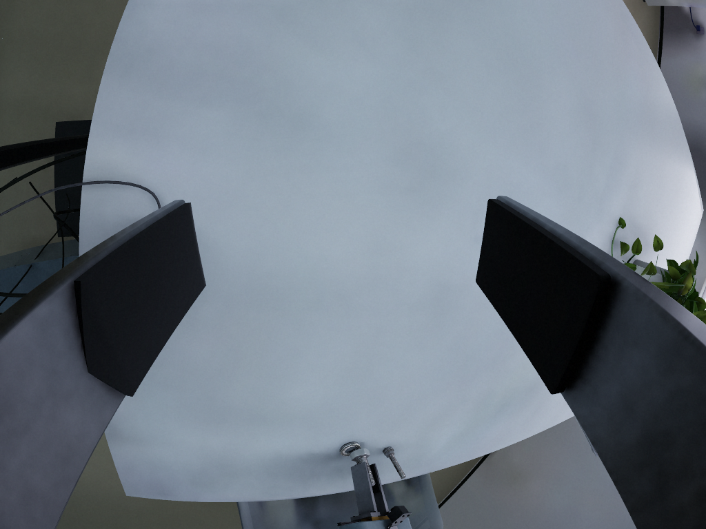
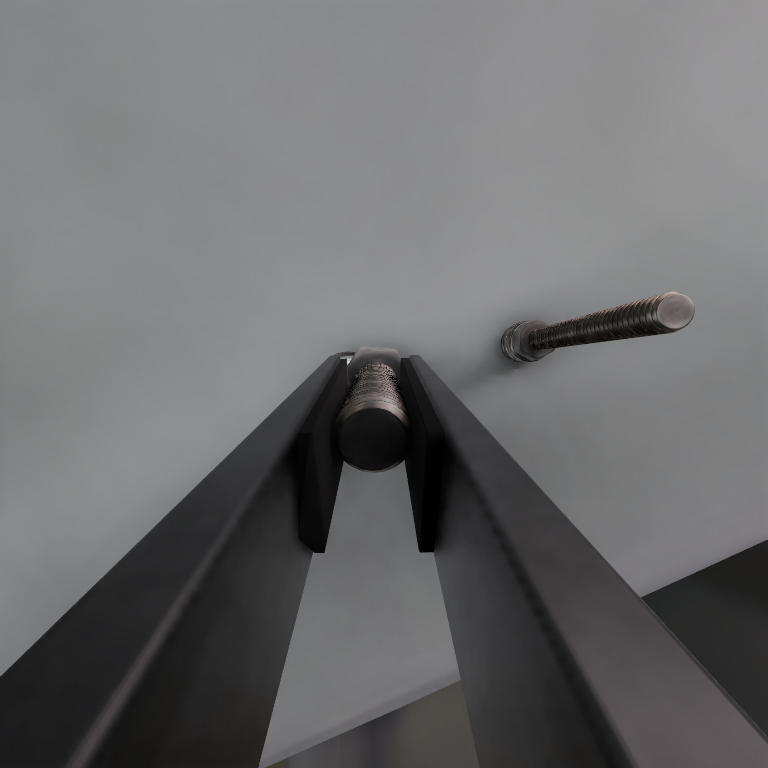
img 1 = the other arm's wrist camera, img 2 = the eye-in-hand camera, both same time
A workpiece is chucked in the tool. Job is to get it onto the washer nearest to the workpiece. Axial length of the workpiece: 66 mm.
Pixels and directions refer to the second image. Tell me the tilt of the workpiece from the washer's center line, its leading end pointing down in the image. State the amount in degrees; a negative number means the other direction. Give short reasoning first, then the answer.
Leading end at (376, 377)
50 mm back along its center line: (374, 414)
If it were straight, that would be at (361, 383)
The difference has a component of 31.6 px down in the image
At about 3.47 px/mm, that's 31.6 / 3.47 = 9.1 mm
Its tail end leans asin(9.1 / 50) = 10° that way, so its leading end points up in the image
=> -10
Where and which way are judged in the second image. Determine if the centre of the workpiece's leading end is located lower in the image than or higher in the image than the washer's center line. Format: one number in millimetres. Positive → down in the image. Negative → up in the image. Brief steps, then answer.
Leading end at (376, 377), washer at (348, 387)
Gap along the axis ≈ 3.8 mm
Pushed straight on, it lands at (376, 377)
Its miss has a component of 10.0 px up in the image
Scale that way ≈ 1.97 px/mm
Offset = 10.0 / 1.97 = 5.1 mm
=> -5.1
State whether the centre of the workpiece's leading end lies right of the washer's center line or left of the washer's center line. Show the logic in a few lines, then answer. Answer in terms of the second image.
Leading end at (376, 377), washer at (348, 387)
Gap along the axis ≈ 3.8 mm
Pushed straight on, it lands at (376, 377)
Its miss has a component of 28.7 px right
Scale that way ≈ 1.96 px/mm
Offset = 28.7 / 1.96 = 14.6 mm
=> Right
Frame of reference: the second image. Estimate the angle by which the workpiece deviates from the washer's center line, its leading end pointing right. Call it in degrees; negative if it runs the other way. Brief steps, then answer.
Leading end at (376, 377)
50 mm back along its center line: (374, 414)
If it were straight, that would be at (361, 383)
The difference has a component of 12.3 px right
At about 3.47 px/mm, that's 12.3 / 3.47 = 3.5 mm
Its tail end leans asin(3.5 / 50) = 4° that way, so its leading end points left
=> -4
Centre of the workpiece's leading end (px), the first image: (358, 452)
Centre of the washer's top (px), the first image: (350, 450)
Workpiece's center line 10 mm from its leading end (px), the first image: (360, 457)
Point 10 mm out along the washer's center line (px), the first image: (352, 454)
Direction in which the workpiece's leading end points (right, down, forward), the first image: [-0.27, -0.56, 0.79]
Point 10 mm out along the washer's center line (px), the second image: (343, 388)
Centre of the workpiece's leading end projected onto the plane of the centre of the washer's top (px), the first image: (358, 450)
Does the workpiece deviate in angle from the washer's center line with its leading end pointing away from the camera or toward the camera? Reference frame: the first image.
Toward
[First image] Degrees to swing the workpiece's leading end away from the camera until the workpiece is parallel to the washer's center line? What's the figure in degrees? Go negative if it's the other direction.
9
